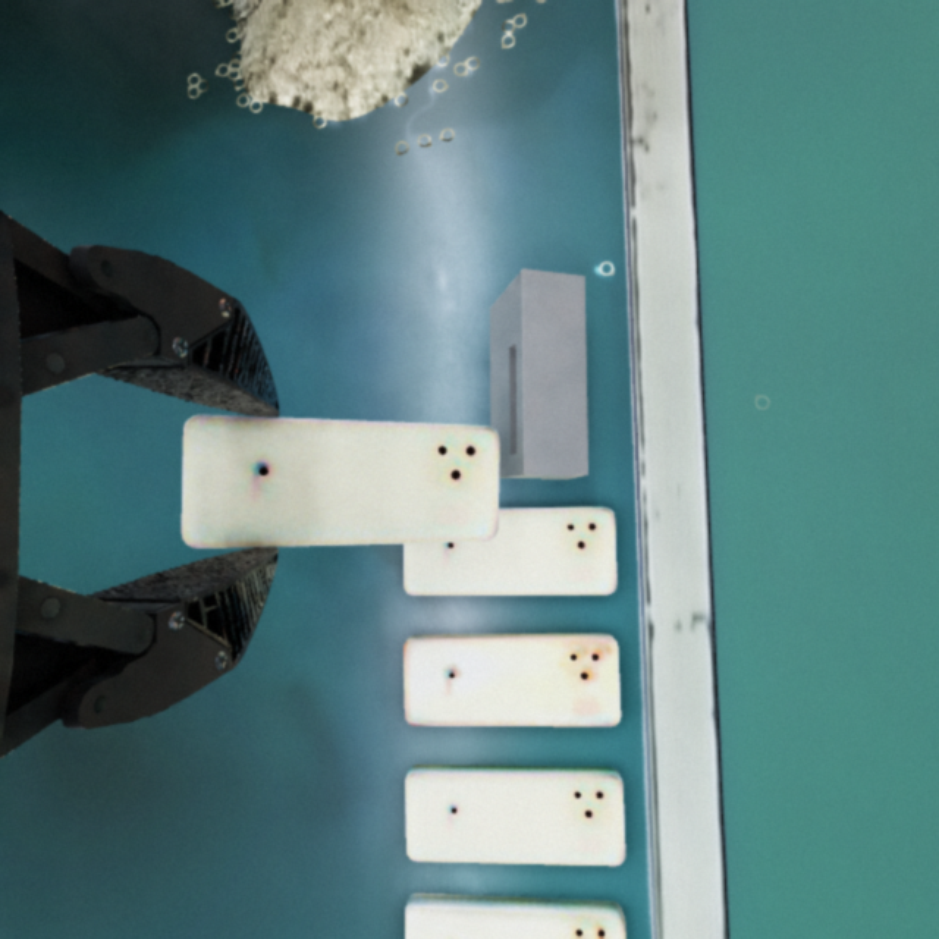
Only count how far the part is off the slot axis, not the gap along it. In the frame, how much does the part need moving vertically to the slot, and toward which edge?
37.6 mm, toward the top edge
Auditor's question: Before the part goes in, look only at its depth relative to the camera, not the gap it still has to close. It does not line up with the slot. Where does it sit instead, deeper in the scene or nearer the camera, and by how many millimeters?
Nearer the camera, 12.3 mm
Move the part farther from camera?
Yes
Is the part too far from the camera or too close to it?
Too close to the camera, by 12.3 mm.
